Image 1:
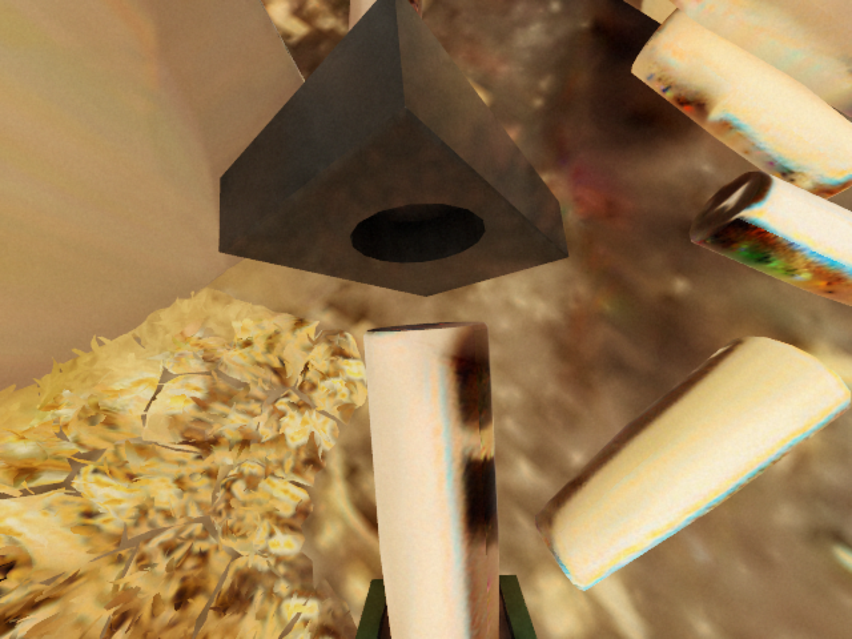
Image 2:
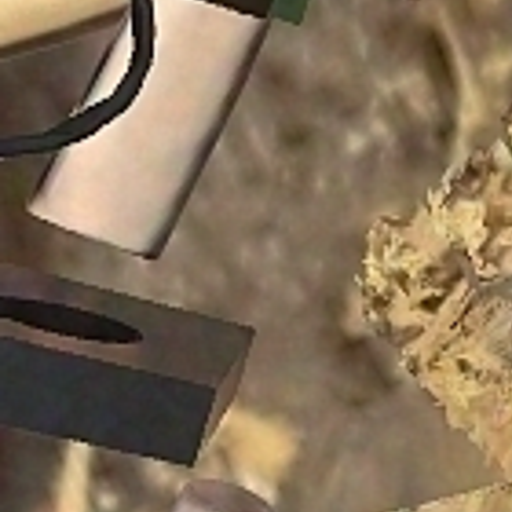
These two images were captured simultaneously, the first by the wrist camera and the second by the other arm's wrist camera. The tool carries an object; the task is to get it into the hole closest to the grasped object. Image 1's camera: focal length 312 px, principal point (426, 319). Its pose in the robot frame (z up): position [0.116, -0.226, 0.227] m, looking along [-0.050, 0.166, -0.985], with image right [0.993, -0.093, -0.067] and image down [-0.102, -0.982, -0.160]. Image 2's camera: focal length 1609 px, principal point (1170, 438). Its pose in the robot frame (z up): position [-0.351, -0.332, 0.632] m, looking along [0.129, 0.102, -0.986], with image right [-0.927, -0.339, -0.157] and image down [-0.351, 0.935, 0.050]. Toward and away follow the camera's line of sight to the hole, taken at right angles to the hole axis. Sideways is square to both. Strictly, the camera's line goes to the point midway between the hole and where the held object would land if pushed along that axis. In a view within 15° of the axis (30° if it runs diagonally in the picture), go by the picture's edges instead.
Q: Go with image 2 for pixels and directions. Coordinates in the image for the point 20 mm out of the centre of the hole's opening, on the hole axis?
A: (80, 268)

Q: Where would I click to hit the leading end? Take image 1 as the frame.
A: (425, 326)

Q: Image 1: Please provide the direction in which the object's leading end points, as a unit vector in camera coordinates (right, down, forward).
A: [-0.07, -1.00, -0.03]

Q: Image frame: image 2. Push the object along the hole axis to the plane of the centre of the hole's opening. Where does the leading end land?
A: (67, 320)

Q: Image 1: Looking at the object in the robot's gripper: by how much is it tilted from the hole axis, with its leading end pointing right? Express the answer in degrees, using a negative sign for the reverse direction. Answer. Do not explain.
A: 1

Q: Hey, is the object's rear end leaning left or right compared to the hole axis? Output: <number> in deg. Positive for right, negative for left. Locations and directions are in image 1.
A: -1

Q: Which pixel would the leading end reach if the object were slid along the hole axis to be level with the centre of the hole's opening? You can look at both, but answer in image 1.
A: (417, 240)

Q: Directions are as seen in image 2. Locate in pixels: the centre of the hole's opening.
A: (65, 320)

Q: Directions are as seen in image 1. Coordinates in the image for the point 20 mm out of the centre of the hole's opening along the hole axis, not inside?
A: (423, 291)

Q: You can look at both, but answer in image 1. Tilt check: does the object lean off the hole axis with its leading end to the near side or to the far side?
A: near side

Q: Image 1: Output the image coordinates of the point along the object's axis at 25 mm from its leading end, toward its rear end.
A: (430, 395)

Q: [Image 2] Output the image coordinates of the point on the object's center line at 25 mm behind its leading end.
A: (123, 173)

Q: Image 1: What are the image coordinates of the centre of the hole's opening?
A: (418, 239)

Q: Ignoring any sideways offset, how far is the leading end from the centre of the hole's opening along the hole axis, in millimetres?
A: 32 mm

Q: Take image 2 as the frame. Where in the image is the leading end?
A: (92, 235)

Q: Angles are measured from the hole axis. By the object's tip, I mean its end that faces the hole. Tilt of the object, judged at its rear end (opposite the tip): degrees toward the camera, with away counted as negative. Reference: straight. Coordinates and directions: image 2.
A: -7°
